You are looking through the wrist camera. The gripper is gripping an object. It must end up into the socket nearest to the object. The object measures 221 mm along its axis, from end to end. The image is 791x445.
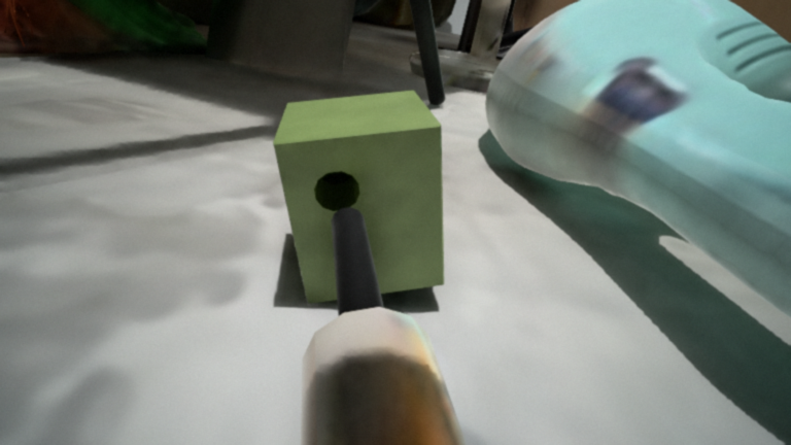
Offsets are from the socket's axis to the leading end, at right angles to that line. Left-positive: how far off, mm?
-1.9 mm
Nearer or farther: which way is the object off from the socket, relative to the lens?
Farther
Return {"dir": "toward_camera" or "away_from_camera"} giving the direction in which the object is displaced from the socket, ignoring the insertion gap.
{"dir": "away_from_camera"}
